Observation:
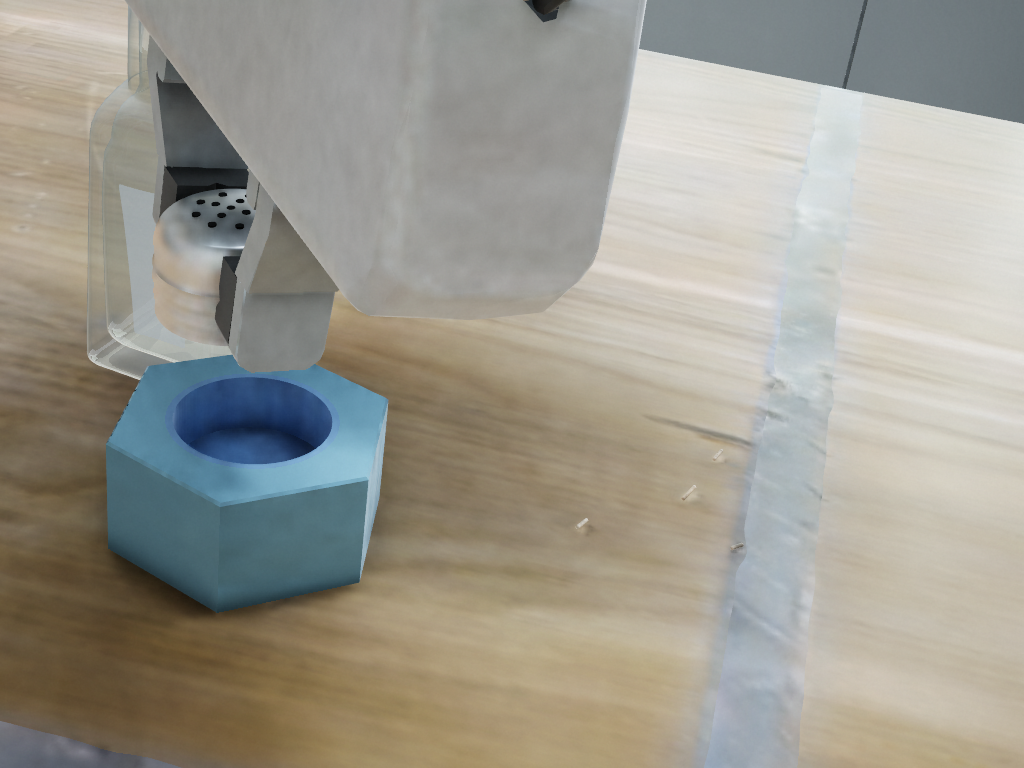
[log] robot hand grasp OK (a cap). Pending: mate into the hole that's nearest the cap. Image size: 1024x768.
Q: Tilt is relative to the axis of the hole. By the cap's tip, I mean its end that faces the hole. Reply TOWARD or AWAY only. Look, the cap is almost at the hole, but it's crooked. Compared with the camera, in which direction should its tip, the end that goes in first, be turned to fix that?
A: TOWARD
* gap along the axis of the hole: 24.7 mm
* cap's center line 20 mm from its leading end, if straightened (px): (237, 217)
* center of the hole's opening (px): (253, 418)
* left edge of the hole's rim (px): (172, 416)
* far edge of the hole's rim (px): (254, 377)
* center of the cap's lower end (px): (234, 304)

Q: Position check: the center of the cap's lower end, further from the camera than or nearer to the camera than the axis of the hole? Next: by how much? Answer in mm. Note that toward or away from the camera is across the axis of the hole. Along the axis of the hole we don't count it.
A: further, 5.7 mm

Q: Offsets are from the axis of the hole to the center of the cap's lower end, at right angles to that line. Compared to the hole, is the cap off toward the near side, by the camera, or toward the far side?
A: Toward the far side, 5.7 mm.
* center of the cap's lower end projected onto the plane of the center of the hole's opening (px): (232, 403)
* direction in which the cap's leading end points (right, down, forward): [-0.07, 0.83, 0.55]
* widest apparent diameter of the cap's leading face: 159 px
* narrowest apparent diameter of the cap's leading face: 80 px
